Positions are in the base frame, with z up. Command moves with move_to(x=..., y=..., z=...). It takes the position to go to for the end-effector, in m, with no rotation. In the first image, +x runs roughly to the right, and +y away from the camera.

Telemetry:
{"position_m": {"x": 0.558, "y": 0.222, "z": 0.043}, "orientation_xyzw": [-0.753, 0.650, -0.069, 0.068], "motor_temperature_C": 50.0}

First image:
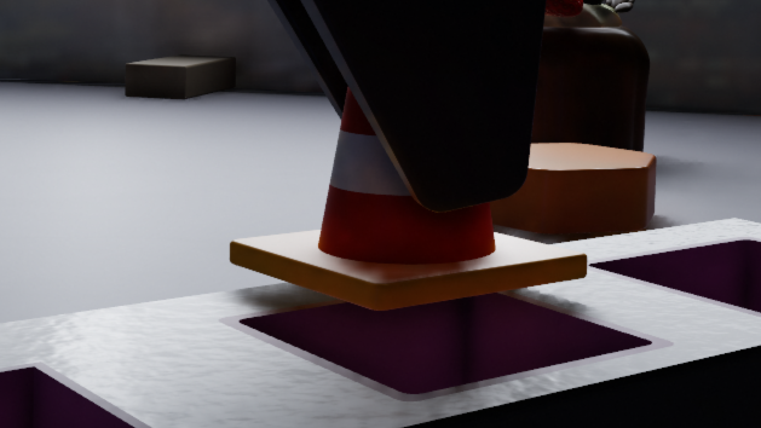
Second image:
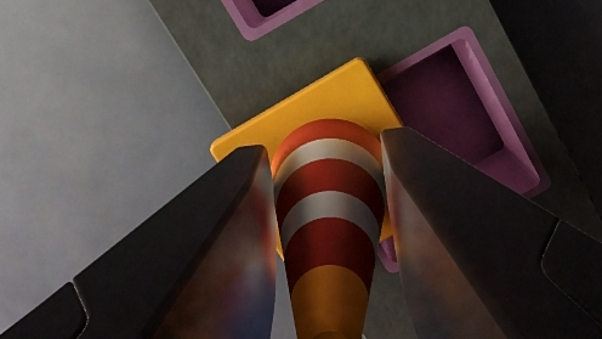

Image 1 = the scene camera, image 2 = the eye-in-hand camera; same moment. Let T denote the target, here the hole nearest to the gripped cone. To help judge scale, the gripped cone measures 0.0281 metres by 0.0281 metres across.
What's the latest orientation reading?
[-0.753, 0.650, -0.069, 0.068]
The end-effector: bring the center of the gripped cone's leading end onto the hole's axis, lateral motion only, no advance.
move_to(x=0.560, y=0.206, z=0.043)
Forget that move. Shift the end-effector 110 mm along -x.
move_to(x=0.448, y=0.222, z=0.043)
